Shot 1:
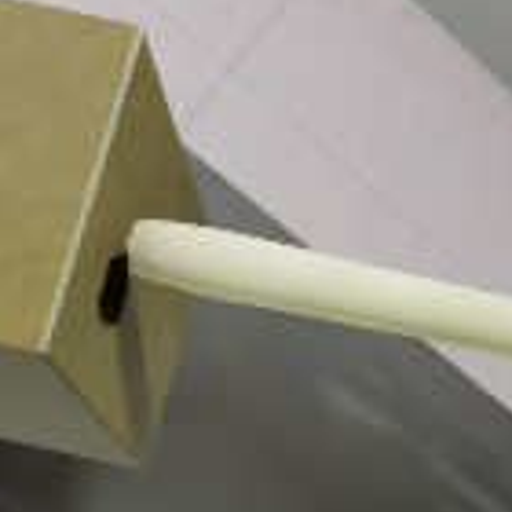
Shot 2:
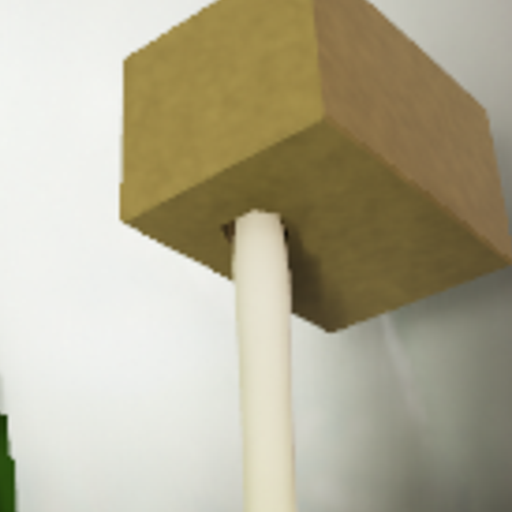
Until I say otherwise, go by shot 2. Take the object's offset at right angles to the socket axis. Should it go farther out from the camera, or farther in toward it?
Farther out from the camera, 5.5 mm.
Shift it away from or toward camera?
Away
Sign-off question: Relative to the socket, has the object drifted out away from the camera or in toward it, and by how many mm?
In toward the camera, 5.5 mm
